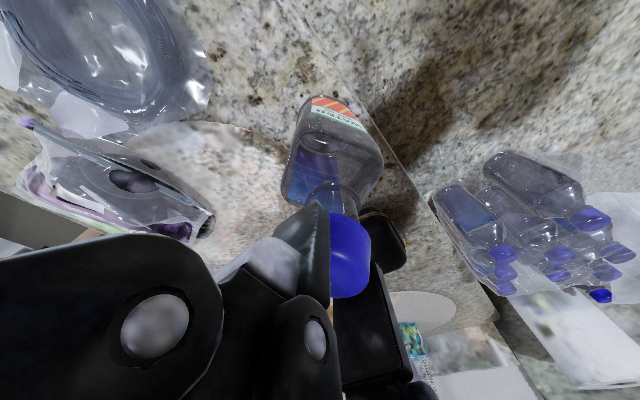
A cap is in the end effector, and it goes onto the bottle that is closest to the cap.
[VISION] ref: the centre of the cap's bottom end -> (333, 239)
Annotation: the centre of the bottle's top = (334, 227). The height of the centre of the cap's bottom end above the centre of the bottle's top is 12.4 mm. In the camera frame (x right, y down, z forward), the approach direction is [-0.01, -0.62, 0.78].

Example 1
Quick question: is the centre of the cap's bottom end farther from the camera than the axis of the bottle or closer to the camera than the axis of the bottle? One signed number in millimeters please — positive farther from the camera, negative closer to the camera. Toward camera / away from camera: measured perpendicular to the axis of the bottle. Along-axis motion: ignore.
-5.5
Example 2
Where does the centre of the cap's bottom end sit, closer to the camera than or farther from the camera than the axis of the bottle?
Closer
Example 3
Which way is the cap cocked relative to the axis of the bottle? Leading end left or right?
Right
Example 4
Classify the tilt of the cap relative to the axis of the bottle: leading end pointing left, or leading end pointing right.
Right
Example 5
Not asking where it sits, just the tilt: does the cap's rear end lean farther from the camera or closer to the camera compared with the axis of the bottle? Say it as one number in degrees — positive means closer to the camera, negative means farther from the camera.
+2
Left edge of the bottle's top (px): (308, 229)
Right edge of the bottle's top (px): (360, 225)
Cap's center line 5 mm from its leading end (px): (331, 249)
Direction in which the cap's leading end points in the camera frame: [0.23, -0.59, 0.77]
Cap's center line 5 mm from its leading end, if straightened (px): (334, 249)
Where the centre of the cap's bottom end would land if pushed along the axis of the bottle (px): (331, 219)
